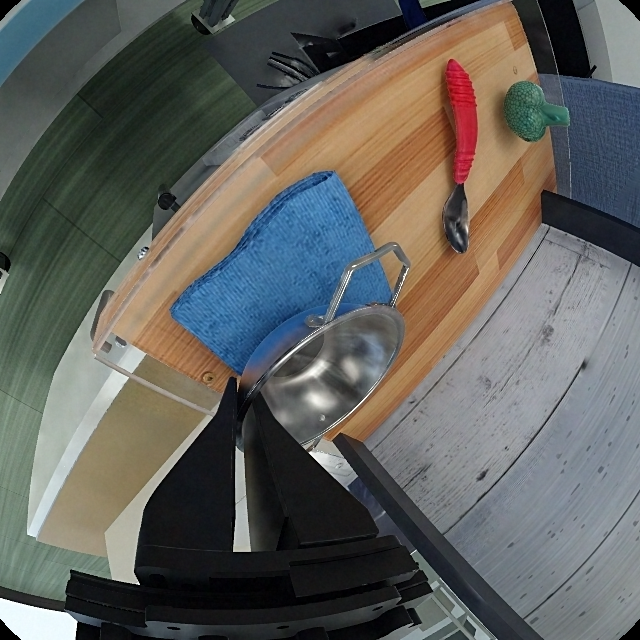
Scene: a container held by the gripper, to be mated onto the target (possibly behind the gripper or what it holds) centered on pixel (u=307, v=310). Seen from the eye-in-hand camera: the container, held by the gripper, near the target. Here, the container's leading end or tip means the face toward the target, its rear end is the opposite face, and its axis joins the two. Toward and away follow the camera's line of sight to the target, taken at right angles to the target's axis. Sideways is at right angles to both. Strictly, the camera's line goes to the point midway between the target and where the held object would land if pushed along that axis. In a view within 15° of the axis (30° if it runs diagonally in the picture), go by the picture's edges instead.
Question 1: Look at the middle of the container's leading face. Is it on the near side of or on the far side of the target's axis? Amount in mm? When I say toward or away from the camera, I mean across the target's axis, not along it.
3.6 mm to the far side

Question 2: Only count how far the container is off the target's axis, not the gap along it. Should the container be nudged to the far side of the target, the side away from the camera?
No

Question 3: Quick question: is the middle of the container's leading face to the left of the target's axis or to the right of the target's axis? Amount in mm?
19.4 mm left

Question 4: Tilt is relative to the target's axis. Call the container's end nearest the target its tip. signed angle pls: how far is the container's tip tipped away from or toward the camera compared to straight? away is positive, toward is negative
-14°
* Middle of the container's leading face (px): (295, 351)
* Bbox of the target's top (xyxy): [161, 167, 403, 412]
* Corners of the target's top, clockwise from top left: (161, 314), (335, 167), (403, 308), (289, 412)
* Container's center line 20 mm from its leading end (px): (318, 379)
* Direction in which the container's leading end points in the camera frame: [-0.57, -0.60, 0.56]
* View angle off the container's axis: 57 deg
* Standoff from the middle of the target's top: 13.8 mm
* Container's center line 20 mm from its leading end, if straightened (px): (314, 374)
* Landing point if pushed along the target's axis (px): (284, 338)
